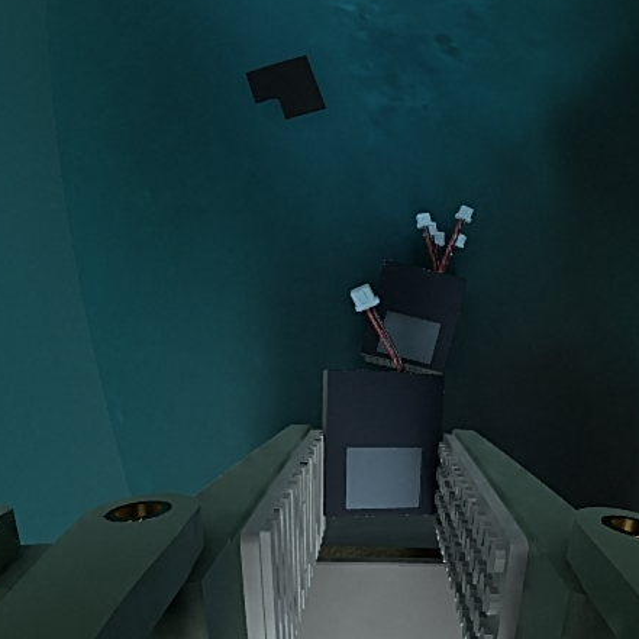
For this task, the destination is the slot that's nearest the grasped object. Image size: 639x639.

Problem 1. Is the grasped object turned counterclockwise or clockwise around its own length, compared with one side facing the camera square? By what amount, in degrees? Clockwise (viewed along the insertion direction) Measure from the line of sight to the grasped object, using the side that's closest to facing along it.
counterclockwise, 17.4 degrees
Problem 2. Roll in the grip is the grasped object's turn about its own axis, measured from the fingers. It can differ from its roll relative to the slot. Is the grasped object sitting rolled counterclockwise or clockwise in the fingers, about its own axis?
counterclockwise
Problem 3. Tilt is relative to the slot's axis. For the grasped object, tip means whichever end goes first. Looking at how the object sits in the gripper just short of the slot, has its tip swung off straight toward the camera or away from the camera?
Its tip has swung 1.6° away from the camera.
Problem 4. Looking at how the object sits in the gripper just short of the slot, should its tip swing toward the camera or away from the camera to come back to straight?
Its tip should swing 1.6° toward the camera.
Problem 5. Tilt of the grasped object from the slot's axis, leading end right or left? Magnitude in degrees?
left, 1.0 degrees
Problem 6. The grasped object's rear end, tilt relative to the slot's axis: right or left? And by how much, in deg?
right, 1.0 degrees
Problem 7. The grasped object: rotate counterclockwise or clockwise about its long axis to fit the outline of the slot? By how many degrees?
clockwise, 17.3 degrees
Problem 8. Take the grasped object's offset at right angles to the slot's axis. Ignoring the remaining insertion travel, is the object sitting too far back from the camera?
No.
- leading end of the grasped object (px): (379, 514)
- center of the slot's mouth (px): (381, 552)
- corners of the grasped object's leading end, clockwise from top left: (321, 514), (429, 511), (437, 515), (325, 518)
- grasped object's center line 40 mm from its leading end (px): (386, 326)
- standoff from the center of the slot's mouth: 0.0103 m
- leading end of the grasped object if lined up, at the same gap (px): (382, 508)
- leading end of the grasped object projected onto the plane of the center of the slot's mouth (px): (379, 560)
